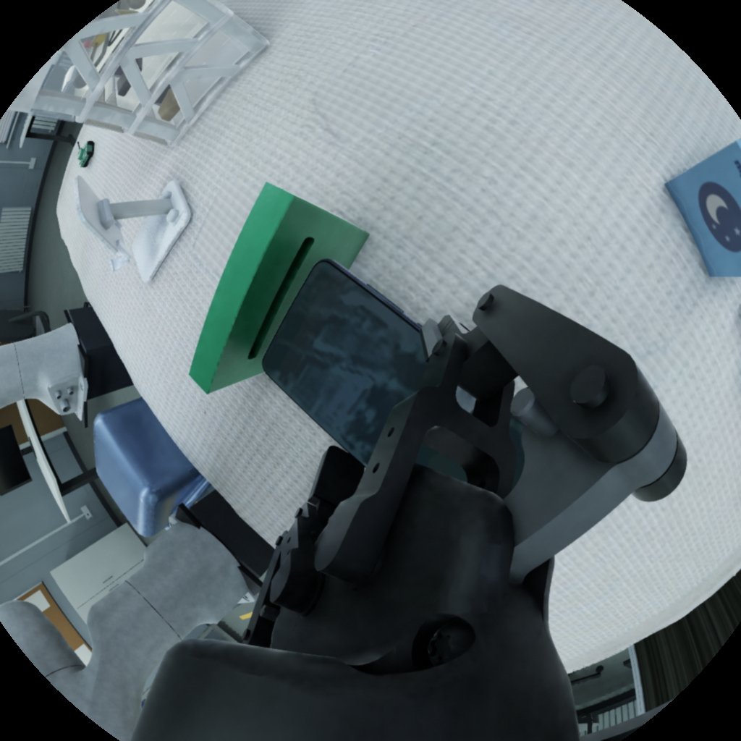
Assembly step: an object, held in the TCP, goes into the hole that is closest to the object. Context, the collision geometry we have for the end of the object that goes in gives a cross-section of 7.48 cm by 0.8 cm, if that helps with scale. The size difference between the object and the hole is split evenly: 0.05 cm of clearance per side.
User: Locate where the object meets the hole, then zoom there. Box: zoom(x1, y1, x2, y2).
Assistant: zoom(210, 180, 460, 430)
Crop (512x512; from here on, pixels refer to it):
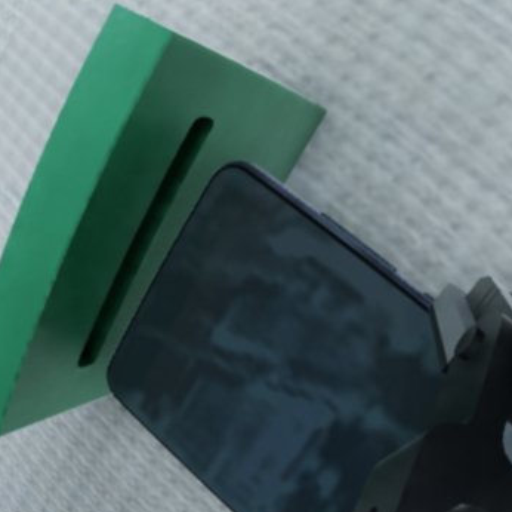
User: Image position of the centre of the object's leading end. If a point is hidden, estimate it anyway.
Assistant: x=160, y=271
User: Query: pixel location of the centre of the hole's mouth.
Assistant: x=138, y=249
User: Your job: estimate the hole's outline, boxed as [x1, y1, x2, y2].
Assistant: [74, 114, 216, 369]
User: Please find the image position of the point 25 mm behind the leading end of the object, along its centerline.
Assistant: x=226, y=330
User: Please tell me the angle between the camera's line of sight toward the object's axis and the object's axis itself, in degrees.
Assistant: 61
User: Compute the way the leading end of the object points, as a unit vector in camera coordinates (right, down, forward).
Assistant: [-0.75, -0.64, 0.18]
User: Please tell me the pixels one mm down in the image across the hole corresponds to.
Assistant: 3.9
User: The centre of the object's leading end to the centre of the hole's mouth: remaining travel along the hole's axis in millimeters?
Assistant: 5.6 mm
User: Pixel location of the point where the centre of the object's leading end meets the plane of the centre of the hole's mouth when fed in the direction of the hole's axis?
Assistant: x=145, y=260
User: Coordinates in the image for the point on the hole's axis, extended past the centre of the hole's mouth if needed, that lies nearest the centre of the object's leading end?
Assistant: x=153, y=261
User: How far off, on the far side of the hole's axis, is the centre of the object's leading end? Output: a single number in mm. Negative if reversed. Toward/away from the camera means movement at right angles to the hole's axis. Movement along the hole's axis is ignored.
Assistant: 6.9
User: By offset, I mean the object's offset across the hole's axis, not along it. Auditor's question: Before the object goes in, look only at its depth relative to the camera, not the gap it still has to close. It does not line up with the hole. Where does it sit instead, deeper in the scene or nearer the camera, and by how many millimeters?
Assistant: Deeper in the scene, 6.9 mm
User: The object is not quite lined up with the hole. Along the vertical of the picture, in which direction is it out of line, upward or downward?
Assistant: Downward
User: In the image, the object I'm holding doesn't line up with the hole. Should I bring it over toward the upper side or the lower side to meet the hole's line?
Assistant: upper
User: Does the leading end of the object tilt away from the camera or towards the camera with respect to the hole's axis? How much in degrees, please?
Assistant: 2° away
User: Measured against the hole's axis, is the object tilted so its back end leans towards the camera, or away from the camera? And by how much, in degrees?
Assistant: 2° towards
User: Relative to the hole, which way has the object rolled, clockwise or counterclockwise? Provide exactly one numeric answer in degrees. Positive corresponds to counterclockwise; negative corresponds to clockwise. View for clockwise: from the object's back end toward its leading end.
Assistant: 0
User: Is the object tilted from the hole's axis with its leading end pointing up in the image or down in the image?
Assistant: Up
